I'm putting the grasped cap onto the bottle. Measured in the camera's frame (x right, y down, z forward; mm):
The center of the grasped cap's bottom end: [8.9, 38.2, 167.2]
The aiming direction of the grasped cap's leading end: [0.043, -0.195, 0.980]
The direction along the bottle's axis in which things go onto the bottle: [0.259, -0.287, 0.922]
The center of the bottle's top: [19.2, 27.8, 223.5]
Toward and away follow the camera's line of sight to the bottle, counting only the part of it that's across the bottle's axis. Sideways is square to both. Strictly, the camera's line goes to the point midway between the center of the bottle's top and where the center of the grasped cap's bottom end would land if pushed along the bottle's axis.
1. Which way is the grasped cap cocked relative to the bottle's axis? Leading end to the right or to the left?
left
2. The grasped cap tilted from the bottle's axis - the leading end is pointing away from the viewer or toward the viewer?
away
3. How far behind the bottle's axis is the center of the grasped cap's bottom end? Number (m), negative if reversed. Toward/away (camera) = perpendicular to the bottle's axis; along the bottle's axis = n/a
-0.0080
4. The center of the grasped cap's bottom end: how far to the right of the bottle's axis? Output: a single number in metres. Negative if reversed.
0.0022
